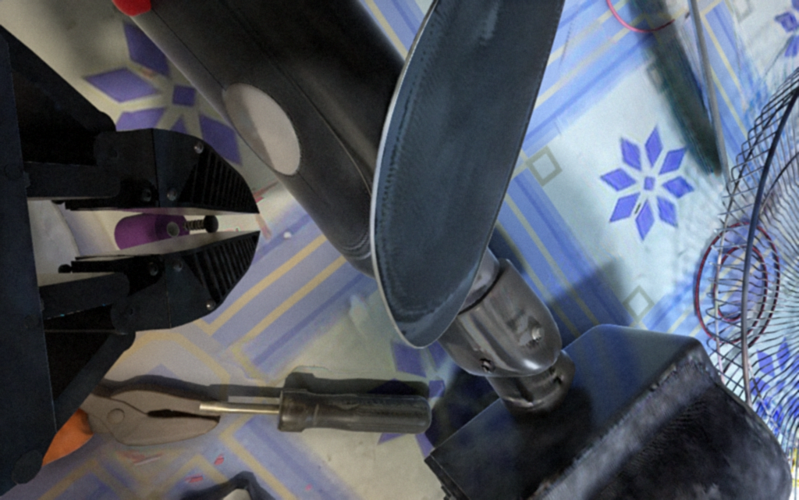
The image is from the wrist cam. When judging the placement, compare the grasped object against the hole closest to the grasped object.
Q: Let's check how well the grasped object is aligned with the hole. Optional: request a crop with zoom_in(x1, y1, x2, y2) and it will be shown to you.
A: zoom_in(130, 170, 230, 270)
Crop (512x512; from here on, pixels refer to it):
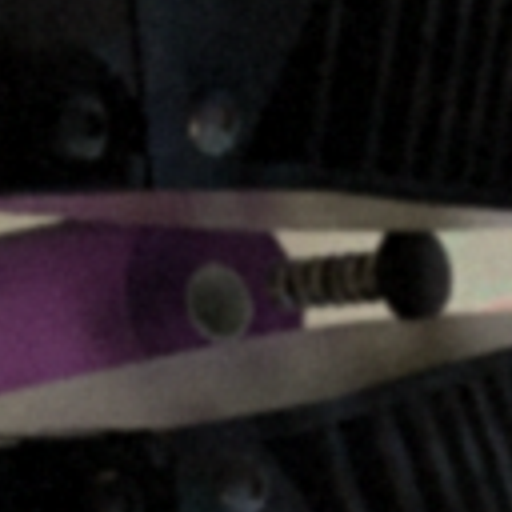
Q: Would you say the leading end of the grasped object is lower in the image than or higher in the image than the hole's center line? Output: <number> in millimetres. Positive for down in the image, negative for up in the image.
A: -0.6
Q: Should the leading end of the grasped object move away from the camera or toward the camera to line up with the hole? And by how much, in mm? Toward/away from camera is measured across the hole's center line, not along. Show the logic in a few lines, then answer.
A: Leading end at [264, 287], hole at [219, 303]
Gap along the axis ≈ 8.1 mm
Pushed straight in, it lands at [190, 300]
Its miss has a component of 27.3 px toward the camera
Scale that way ≈ 9.46 px/mm
Offset = 27.3 / 9.46 = 2.9 mm
So: away, 2.9 mm
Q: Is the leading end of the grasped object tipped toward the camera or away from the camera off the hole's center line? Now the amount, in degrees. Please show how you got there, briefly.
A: If it were straight, the grasped object would be seen about 45° from end-on
It's seen about 52° from end-on
Its rear end leans 52 - 45 = 7° away from the camera, so its leading end points toward the camera
So: toward, 7 degrees
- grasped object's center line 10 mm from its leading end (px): [369, 277]
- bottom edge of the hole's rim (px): [228, 338]
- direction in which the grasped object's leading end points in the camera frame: [-0.98, 0.07, 0.20]
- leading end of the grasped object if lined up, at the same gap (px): [292, 289]
